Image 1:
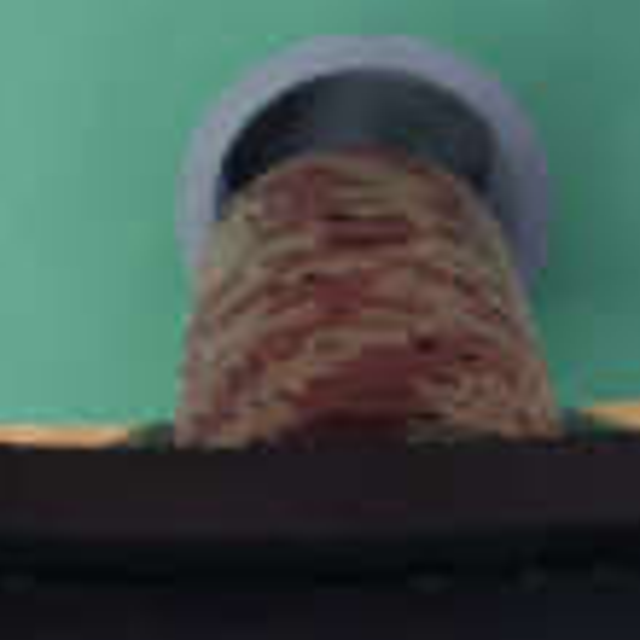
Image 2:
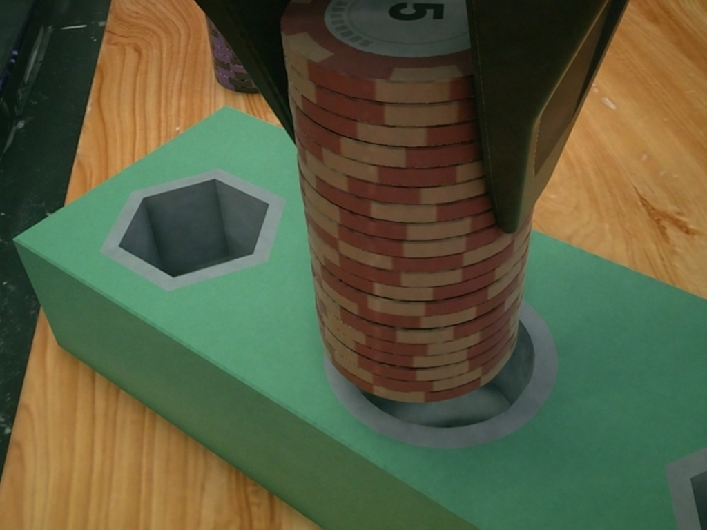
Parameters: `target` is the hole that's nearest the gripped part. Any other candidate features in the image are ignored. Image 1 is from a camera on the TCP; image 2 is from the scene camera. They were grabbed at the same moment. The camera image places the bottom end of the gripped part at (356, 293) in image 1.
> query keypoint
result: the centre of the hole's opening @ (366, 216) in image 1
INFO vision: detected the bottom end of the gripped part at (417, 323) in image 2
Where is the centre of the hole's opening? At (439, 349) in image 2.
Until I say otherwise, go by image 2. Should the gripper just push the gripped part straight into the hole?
No. Move the gripped part 5 mm right and 4 mm away from the camera. Then push it straight in.
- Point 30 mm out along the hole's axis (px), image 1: (378, 308)
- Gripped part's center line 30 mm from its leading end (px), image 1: (364, 407)
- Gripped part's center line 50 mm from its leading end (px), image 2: (417, 109)
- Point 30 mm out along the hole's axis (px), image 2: (445, 243)
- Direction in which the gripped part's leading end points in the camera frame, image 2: [0.06, 0.73, 0.68]
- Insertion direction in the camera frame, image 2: [0.03, 0.74, 0.67]
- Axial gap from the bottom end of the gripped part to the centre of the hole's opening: 12 mm
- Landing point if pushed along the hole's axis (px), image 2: (416, 362)
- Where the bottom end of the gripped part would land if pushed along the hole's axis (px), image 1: (352, 257)
